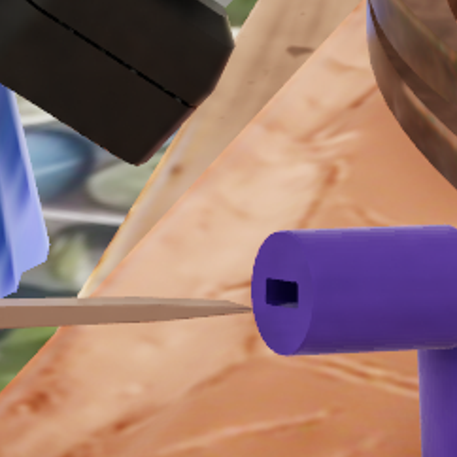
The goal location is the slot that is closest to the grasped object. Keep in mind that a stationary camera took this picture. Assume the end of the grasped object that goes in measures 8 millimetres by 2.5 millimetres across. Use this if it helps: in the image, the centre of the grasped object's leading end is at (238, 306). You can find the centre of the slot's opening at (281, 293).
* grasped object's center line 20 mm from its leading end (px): (115, 310)
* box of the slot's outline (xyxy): [265, 277, 298, 309]
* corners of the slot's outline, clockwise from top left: (265, 277), (298, 282), (297, 309), (265, 304)
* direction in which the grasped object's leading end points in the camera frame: [0.87, -0.01, 0.50]
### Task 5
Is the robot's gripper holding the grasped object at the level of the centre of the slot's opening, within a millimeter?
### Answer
no
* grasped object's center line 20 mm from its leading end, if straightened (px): (115, 311)
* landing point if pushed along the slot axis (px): (267, 304)
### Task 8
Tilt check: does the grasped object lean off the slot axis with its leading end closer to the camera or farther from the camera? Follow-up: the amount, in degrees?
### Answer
0 degrees
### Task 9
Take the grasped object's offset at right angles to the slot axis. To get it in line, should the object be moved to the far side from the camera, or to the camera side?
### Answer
To the camera side, 4.2 mm.
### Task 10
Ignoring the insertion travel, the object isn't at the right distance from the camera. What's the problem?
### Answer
It's too far from the camera.
